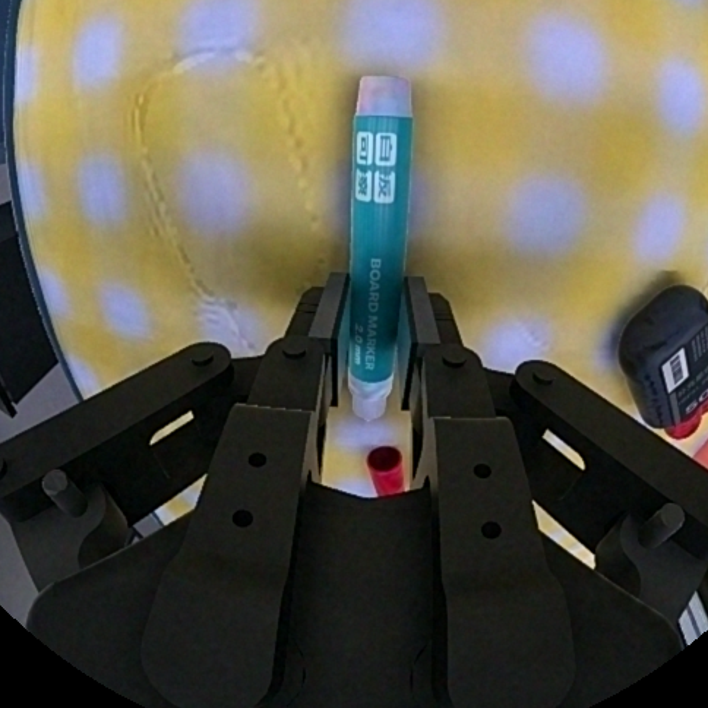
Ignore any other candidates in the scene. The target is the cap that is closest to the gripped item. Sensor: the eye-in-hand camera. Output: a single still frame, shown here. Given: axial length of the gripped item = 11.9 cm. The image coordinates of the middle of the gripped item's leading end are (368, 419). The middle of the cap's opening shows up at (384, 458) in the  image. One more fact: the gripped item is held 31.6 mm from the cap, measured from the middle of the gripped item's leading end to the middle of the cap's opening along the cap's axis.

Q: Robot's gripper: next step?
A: Tilt the gripped item's back end 10° to the left and 2° further from the camera, pivoting on its leading end. Move the gripped item 2.9 mm to the right and 2.2 mm further from the camera. Then guide it straight in.
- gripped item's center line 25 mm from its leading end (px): (370, 373)
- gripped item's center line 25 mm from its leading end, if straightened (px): (357, 373)
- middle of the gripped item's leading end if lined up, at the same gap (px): (374, 414)
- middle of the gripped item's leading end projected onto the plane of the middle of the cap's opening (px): (378, 463)
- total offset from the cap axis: 3.6 mm
